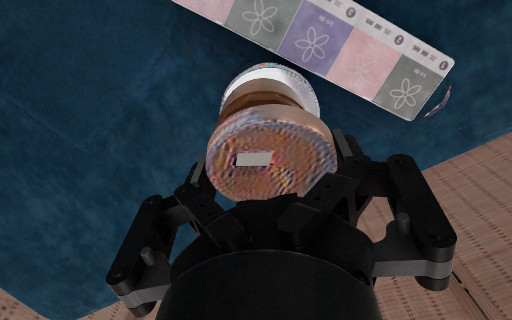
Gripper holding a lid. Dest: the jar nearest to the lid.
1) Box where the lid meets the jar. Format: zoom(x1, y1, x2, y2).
zoom(100, 20, 340, 260)
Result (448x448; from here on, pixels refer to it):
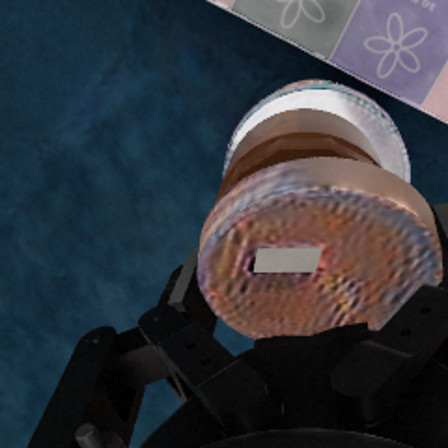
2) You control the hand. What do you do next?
Swing the lid's rear end 20.6° closer to the camera, pivoting on its leading end. Move the lid 4.2 mm left and 6.3 mm farther from the camera. Then slide it straight on.
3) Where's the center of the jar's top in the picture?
(306, 234)
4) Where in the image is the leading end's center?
(318, 251)
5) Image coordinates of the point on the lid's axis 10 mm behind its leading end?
(319, 272)
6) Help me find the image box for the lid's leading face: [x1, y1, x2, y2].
[200, 156, 436, 320]
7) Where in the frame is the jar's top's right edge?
(399, 228)
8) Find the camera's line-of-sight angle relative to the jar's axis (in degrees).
24.2°
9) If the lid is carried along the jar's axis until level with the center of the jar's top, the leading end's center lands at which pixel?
(315, 219)
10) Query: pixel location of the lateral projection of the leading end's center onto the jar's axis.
(307, 267)
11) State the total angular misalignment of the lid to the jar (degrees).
20.6°
